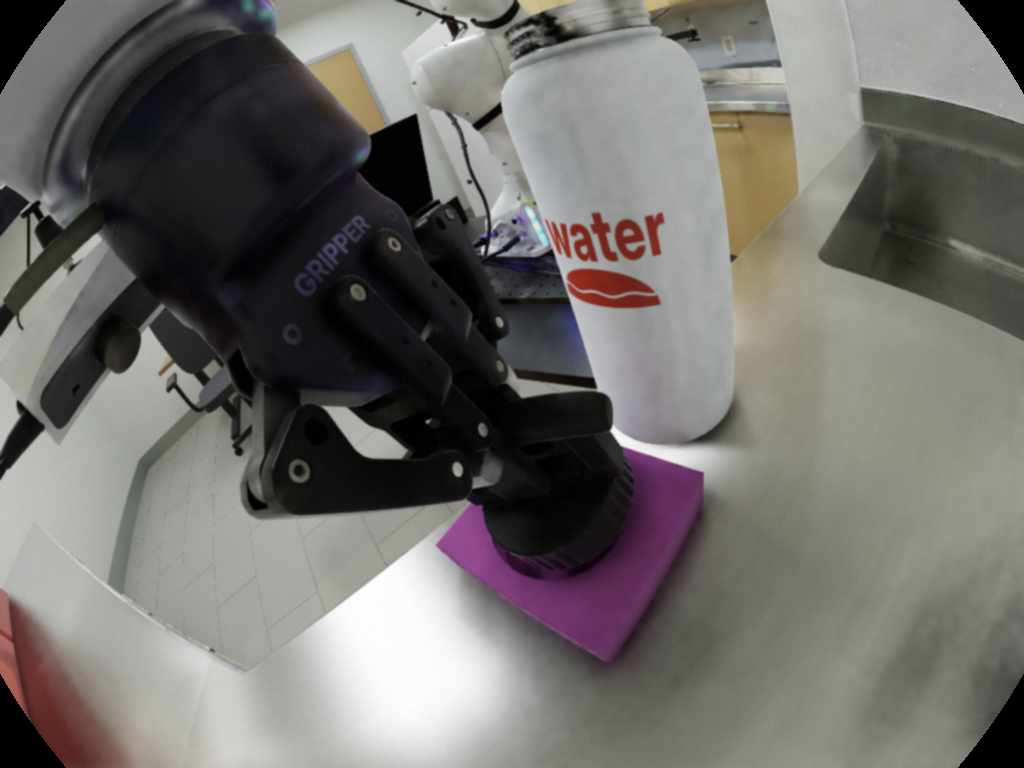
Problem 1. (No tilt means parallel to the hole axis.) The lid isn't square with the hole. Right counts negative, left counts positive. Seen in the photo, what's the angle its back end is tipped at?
14.9°

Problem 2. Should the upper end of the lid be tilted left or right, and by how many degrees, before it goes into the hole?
Right, 14.9 degrees

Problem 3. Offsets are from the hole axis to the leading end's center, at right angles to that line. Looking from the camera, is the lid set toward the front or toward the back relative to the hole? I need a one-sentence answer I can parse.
It is set toward the front.

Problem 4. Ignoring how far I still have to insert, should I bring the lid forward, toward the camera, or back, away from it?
I should bring it back.

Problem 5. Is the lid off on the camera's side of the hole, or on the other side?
the camera's side

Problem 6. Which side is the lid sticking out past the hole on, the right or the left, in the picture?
right

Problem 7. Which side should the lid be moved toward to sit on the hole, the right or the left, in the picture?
left

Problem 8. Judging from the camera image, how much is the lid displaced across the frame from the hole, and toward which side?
7.5 mm toward the right
